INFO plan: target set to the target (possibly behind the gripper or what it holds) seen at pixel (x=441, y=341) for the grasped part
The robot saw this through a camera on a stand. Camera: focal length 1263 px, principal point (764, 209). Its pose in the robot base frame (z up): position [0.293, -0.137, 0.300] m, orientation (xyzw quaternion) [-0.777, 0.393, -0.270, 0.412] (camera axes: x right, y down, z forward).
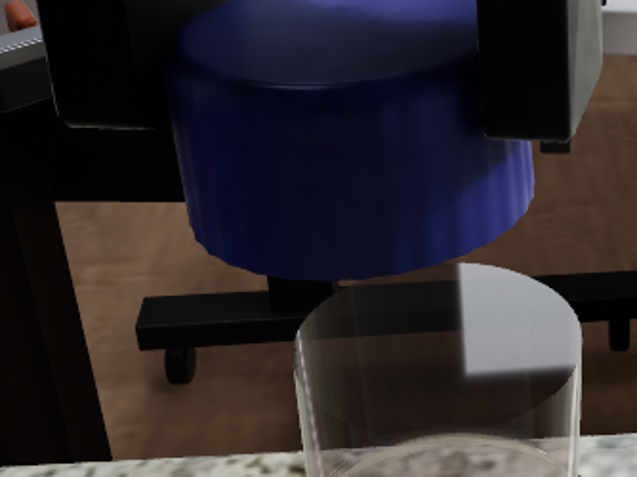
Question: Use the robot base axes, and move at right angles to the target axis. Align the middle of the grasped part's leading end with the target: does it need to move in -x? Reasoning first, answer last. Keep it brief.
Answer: Move right ≈ 5.8 mm, along [0.75, -0.66, 0.00]
Move away from the camera ≈ -12.1 mm, along [0.66, 0.75, 0.00]
x: 5.8 × 0.75 + -12.1 × 0.66 = -3.6 mm
=> yes
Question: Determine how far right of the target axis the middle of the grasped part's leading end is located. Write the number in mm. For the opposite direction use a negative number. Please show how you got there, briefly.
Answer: Lower end at (367, 195), target at (441, 341)
Gap along the axis ≈ 8.6 mm
Pushed straight on, it lands at (373, 271)
Its miss has a component of 63.5 px left
Scale that way ≈ 11.03 px/mm
Offset = 63.5 / 11.03 = 5.8 mm
=> -5.8
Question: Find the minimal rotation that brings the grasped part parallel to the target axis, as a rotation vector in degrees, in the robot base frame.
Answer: [5, 0, 0]
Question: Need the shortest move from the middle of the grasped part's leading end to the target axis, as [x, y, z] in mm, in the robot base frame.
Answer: [-3.7, -12.9, 0.0]
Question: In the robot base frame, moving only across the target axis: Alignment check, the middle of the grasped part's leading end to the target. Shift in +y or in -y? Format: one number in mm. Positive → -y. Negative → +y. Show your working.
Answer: Move right ≈ 5.8 mm, along [0.75, -0.66, 0.00]
Move away from the camera ≈ -12.1 mm, along [0.66, 0.75, 0.00]
y: 5.8 × -0.66 + -12.1 × 0.75 = -12.9 mm
=> 12.9
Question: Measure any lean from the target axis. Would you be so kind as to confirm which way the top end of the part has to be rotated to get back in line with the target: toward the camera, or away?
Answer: Toward
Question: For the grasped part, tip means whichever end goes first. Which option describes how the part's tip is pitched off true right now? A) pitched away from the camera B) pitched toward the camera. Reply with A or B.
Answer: B
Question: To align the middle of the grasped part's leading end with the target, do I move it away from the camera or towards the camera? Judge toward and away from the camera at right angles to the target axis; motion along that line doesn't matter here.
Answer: towards
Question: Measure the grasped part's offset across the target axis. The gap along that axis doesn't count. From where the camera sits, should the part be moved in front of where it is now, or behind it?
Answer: in front
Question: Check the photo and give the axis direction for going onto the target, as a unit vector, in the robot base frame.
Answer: [0.00, 0.00, -1.00]
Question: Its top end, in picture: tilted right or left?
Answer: left
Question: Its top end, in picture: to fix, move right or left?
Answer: right
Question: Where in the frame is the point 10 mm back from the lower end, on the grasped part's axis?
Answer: (354, 97)
